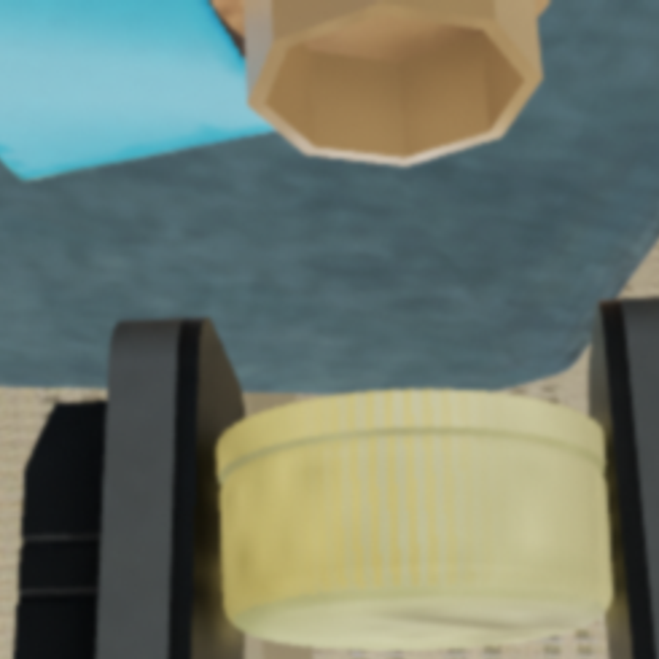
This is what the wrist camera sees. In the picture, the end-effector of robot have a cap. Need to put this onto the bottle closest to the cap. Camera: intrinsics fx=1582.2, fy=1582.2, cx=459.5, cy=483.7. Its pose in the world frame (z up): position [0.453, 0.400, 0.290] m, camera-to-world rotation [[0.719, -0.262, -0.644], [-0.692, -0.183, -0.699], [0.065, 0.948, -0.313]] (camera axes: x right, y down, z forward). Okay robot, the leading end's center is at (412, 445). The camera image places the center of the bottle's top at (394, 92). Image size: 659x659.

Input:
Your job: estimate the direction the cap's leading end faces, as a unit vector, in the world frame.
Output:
[0.08, 0.03, -1.00]
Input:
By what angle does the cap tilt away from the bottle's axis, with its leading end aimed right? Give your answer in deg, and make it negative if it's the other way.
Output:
2
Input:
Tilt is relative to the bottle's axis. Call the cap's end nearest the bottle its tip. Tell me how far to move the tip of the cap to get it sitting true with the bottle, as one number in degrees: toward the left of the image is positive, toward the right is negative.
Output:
2°
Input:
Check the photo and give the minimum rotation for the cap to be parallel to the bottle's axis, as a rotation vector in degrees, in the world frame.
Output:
[-2, 4, 0]
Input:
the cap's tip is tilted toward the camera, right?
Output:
yes
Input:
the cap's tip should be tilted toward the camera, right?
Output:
no
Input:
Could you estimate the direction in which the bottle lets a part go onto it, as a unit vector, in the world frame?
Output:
[0.00, 0.00, -1.00]
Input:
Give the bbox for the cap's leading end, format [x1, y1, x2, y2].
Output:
[217, 387, 605, 491]
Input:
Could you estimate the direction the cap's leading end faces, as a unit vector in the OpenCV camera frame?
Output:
[-0.03, -0.97, 0.24]
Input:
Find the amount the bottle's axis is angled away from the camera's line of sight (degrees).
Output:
58°
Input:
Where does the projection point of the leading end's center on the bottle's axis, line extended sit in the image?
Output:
(415, 445)
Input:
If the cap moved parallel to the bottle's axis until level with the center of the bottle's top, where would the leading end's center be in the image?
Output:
(391, 92)
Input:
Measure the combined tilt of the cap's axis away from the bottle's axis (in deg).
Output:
5°
